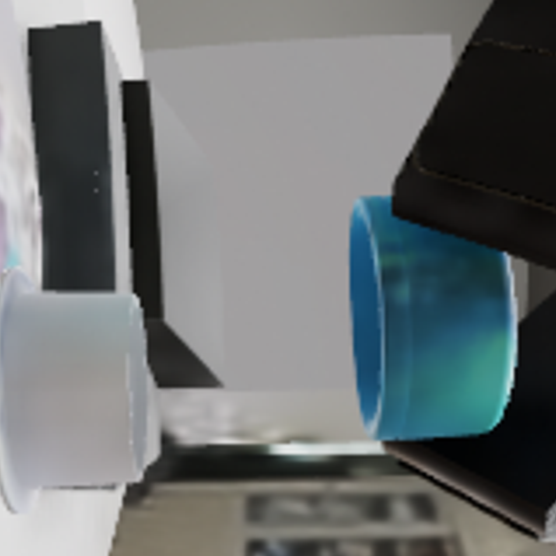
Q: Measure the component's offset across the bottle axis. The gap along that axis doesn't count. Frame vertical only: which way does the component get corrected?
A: Toward the bottom

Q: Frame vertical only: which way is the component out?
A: Toward the top

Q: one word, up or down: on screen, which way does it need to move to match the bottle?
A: down
